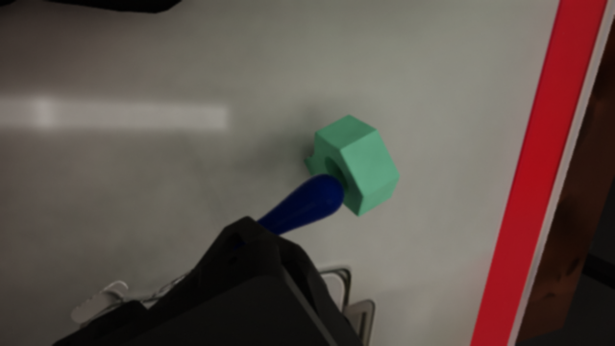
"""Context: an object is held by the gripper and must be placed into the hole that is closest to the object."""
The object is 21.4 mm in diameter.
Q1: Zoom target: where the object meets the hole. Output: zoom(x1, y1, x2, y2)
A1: zoom(200, 50, 440, 290)
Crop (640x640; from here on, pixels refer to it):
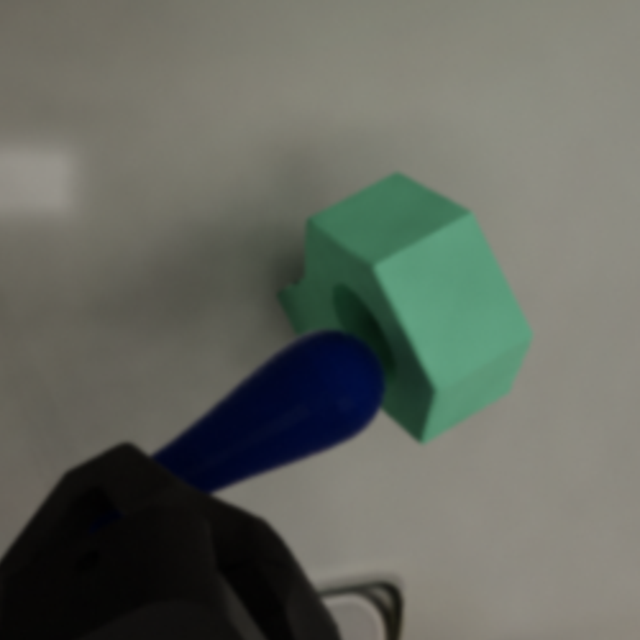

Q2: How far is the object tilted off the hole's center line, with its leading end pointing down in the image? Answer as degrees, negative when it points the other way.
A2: -1

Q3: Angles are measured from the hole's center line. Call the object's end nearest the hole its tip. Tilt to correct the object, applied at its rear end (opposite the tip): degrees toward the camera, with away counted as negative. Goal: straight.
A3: 13°

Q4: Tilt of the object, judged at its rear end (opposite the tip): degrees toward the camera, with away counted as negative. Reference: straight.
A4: -13°

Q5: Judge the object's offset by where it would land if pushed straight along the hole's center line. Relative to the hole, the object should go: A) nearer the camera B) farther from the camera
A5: B
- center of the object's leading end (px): (377, 356)
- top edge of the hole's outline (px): (335, 285)
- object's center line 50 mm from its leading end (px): (146, 494)
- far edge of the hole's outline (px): (349, 343)
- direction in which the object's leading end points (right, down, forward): [0.86, -0.51, 0.03]
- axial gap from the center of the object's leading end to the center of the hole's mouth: 3.3 mm
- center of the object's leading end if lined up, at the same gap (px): (349, 342)
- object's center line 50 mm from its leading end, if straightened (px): (140, 492)
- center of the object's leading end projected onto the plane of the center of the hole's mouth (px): (391, 347)
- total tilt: 13 degrees
